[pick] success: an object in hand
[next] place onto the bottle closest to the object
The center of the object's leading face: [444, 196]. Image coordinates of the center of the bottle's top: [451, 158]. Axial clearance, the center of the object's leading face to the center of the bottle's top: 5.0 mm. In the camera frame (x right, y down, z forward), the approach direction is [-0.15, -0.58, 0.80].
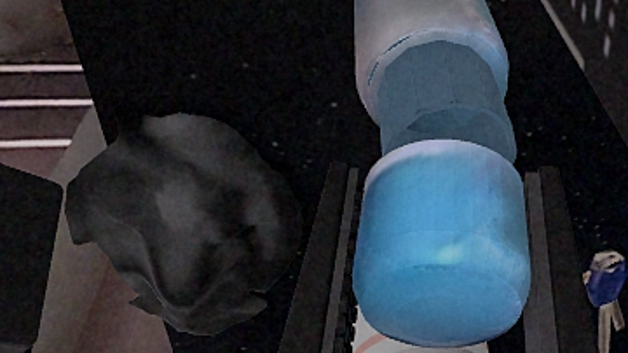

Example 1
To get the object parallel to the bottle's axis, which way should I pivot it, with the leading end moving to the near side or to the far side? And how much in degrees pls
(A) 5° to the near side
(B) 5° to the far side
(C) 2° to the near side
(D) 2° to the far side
B

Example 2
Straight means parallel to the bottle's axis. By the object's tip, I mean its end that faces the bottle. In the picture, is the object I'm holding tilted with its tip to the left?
No

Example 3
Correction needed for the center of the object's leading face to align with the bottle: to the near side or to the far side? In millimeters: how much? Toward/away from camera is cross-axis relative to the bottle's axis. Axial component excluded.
7 mm to the near side

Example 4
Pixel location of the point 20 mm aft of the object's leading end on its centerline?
[442, 267]

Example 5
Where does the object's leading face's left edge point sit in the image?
[365, 202]

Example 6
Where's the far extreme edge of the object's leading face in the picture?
[455, 243]

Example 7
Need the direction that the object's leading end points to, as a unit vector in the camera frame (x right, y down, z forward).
[0.00, -0.67, 0.74]

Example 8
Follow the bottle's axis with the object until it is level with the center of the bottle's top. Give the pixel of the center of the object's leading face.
[441, 182]
